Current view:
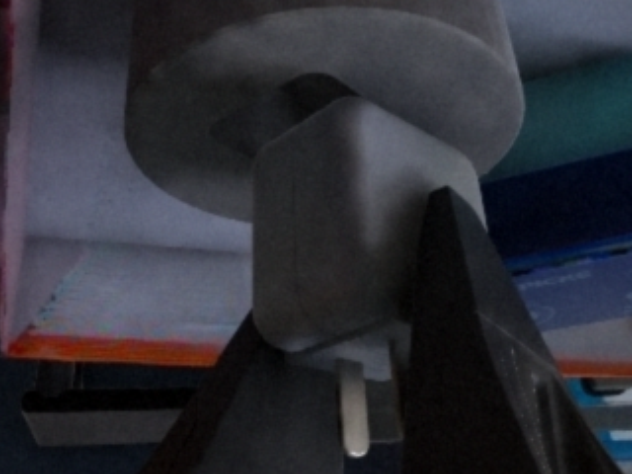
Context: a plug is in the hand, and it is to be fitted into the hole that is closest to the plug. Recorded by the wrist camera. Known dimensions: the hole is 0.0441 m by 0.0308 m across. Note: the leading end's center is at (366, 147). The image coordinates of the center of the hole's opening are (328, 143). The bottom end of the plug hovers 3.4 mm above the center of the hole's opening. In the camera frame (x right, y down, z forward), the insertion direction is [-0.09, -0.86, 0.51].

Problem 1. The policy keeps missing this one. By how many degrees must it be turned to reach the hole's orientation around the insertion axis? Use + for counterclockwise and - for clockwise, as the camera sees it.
-6.9°

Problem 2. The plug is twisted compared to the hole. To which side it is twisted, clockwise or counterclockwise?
Counterclockwise

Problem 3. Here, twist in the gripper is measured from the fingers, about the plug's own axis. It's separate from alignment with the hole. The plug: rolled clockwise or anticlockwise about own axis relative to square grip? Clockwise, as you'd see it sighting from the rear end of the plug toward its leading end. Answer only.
anticlockwise

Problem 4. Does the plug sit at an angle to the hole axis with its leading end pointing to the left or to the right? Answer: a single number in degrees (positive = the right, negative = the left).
0.7

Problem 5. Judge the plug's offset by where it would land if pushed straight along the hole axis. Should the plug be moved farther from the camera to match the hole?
Yes

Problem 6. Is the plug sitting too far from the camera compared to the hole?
No

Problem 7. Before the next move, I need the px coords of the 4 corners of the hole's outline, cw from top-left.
(198, 131), (317, 65), (444, 155), (336, 202)

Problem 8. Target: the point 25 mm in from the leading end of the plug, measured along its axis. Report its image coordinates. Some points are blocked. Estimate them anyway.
(376, 260)

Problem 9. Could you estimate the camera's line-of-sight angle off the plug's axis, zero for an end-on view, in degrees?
58.4°

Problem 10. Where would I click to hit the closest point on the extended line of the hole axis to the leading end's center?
(329, 157)

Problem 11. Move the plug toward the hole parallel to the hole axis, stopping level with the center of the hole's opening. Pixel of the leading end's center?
(364, 133)
